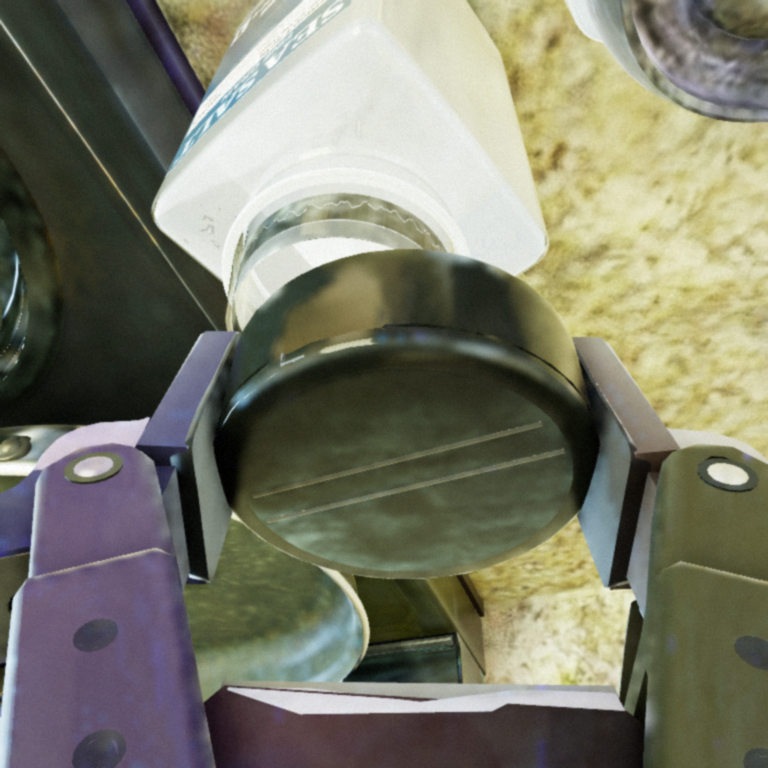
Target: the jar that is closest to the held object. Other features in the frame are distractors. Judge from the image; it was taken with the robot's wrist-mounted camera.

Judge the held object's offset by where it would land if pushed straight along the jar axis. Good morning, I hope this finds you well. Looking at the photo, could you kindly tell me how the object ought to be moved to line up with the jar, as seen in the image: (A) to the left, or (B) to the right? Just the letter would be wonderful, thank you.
A
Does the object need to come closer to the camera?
No.
